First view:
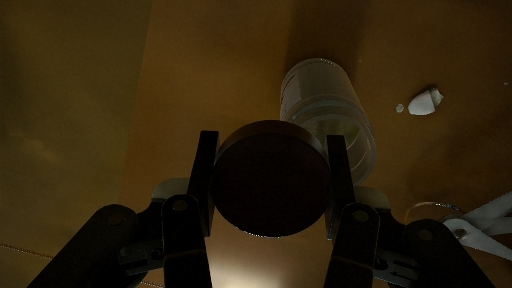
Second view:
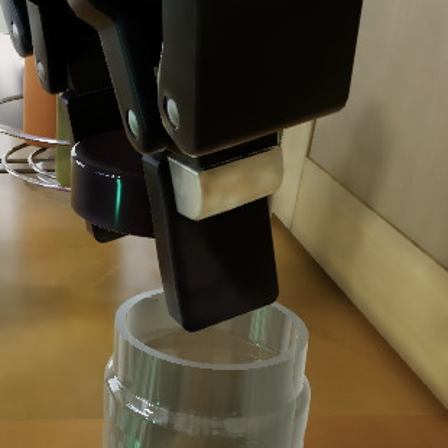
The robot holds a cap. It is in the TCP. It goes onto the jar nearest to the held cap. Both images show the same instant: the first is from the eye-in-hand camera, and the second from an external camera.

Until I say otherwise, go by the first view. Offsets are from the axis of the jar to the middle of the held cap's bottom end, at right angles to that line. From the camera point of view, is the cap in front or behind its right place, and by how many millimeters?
In front, 4.7 mm
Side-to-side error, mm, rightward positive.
-23.7 mm
